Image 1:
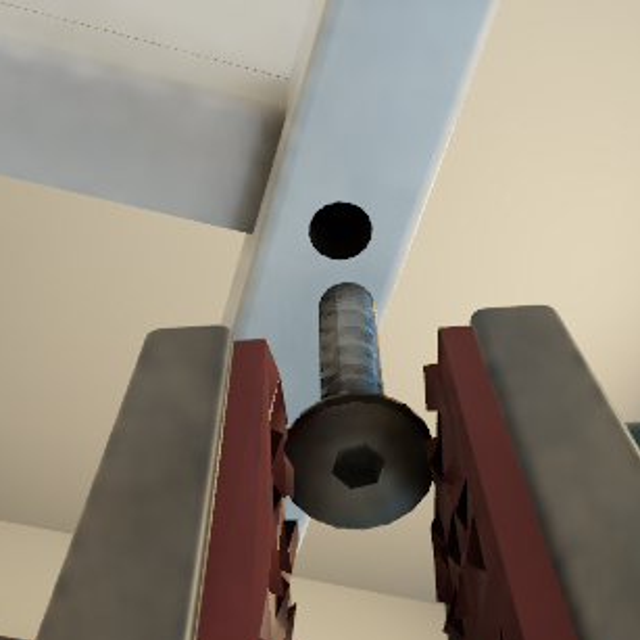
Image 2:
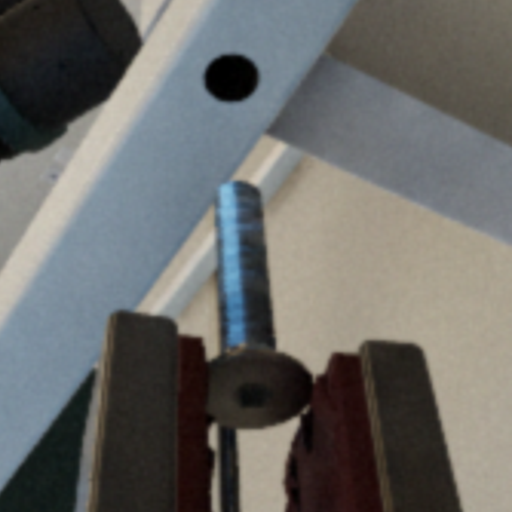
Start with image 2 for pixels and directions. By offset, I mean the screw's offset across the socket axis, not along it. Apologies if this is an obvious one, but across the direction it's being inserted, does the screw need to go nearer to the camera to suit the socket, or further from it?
nearer

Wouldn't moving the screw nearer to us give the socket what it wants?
Yes

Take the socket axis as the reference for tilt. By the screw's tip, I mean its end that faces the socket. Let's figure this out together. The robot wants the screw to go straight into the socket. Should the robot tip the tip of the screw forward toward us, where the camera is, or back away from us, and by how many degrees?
Back away from us, 6 degrees.
